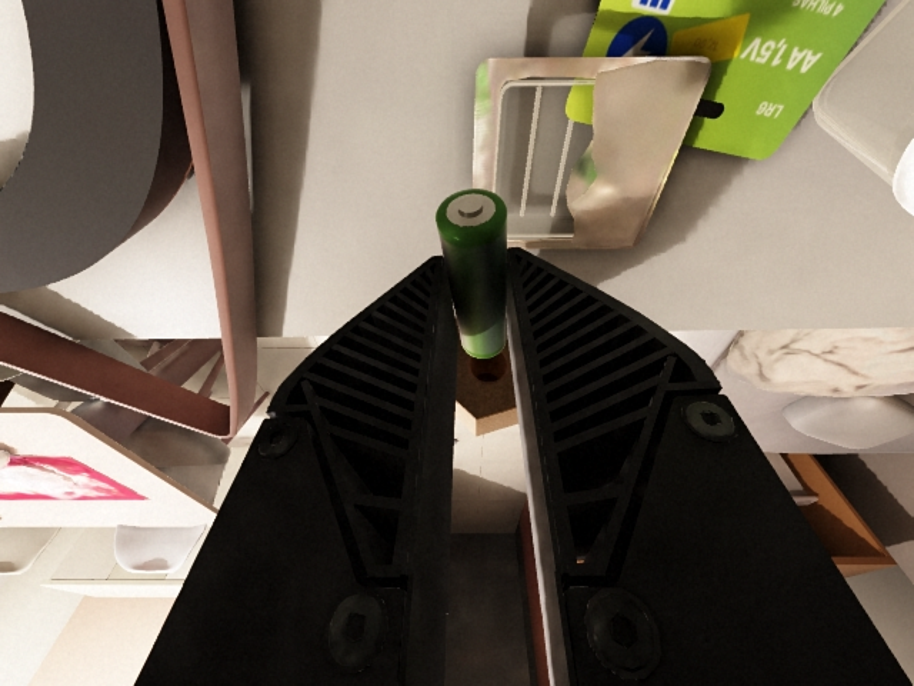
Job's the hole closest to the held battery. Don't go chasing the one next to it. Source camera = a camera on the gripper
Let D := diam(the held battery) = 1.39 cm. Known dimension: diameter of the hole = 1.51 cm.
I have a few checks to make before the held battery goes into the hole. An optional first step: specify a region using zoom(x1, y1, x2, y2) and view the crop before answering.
zoom(330, 180, 620, 470)
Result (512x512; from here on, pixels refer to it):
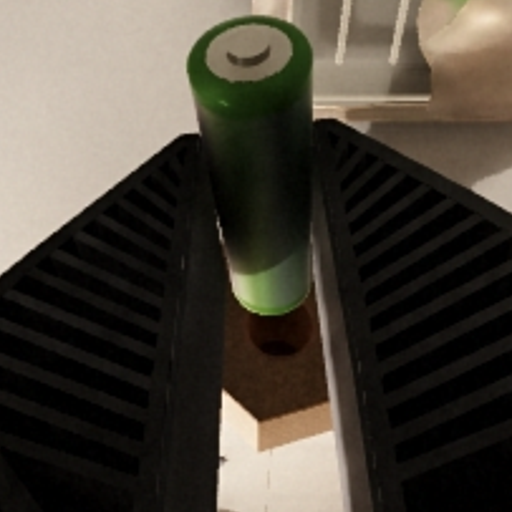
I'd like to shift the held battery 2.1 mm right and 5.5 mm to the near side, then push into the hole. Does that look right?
Not yet. That move goes the wrong way. Swing the held battery's rear end 4° right and 5° to the near side, pivoting on its leading end. Shift the held battery 2.1 mm right and 5.5 mm to the far side. Then slide it straight in.
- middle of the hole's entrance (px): [279, 325]
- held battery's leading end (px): [271, 283]
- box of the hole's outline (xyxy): [247, 296, 312, 356]
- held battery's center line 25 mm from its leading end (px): [262, 193]
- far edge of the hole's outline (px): [281, 296]
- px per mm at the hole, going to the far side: 4.0
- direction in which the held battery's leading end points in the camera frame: [0.12, 0.51, 0.85]
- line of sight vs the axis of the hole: 22°
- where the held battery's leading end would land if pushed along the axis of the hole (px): [269, 347]
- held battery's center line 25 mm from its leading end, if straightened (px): [274, 205]
